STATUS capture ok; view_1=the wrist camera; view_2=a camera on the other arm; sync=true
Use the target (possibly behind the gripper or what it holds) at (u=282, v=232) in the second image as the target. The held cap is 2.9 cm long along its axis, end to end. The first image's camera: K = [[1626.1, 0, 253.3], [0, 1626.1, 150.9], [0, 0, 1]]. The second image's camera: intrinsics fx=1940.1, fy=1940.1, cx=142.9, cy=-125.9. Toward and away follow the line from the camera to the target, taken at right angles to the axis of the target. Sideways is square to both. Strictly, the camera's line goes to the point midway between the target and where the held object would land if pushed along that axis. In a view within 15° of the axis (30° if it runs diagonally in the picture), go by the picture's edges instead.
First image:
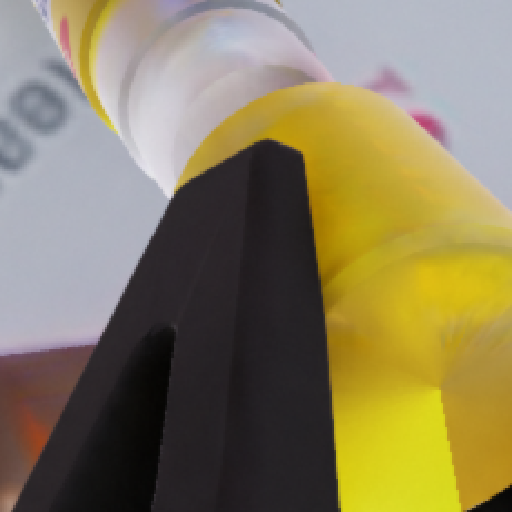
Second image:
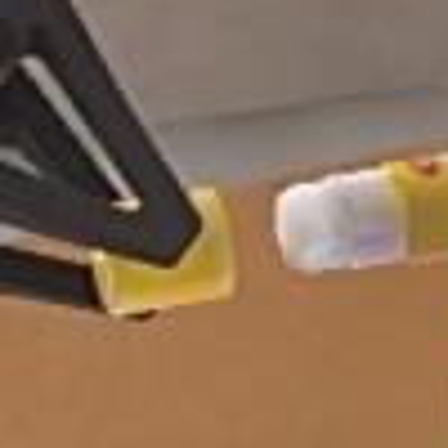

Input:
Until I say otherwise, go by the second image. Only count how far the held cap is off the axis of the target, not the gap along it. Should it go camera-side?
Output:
No.
